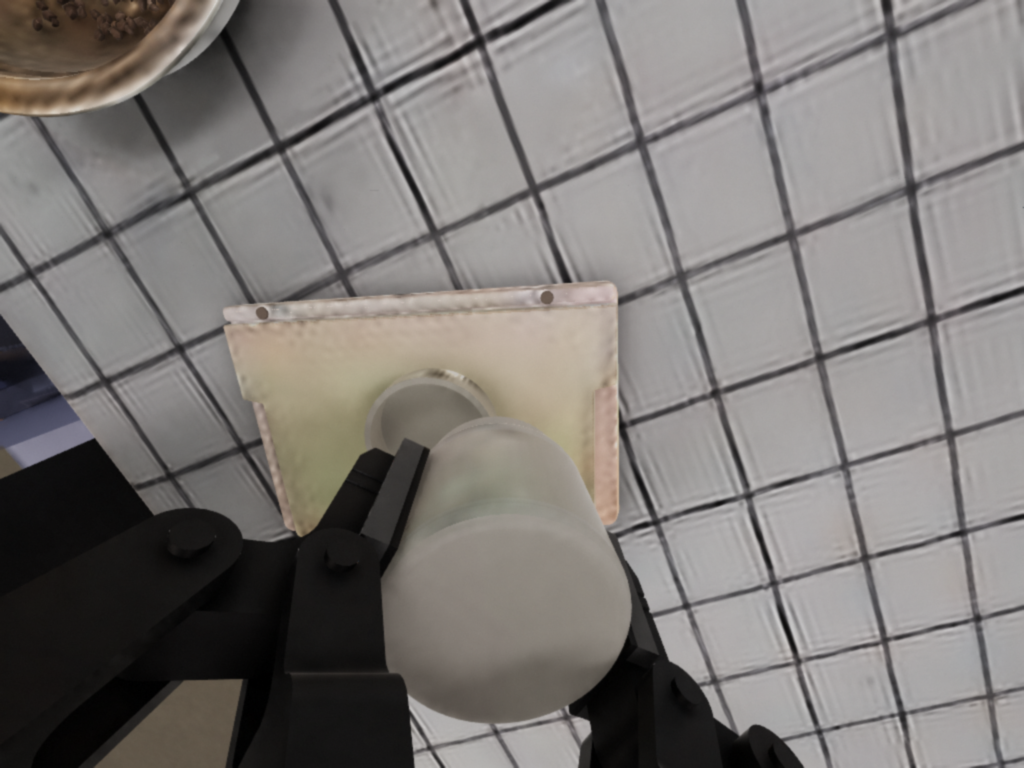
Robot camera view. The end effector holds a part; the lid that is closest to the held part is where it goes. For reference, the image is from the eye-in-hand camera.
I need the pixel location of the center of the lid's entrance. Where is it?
(429, 441)
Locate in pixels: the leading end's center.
(495, 483)
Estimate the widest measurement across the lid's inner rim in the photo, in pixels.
121
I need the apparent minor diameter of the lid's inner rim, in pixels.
108
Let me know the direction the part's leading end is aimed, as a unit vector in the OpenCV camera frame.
[-0.07, -0.27, 0.96]
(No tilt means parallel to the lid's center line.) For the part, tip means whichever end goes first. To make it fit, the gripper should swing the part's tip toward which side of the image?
Right
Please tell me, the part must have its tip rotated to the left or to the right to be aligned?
To the right.
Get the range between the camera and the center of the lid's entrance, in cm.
16.0 cm
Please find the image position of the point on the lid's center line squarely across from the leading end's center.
(410, 477)
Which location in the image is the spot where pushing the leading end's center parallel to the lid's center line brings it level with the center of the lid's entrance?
(501, 445)
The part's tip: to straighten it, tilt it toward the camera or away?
Toward, by 4°.
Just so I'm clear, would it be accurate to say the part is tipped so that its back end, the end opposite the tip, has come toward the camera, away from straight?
Yes
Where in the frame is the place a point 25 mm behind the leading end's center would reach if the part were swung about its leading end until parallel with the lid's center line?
(486, 536)
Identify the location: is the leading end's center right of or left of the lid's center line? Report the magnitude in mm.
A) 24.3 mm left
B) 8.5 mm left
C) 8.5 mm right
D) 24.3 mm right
D
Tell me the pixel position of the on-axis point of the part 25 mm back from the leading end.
(498, 533)
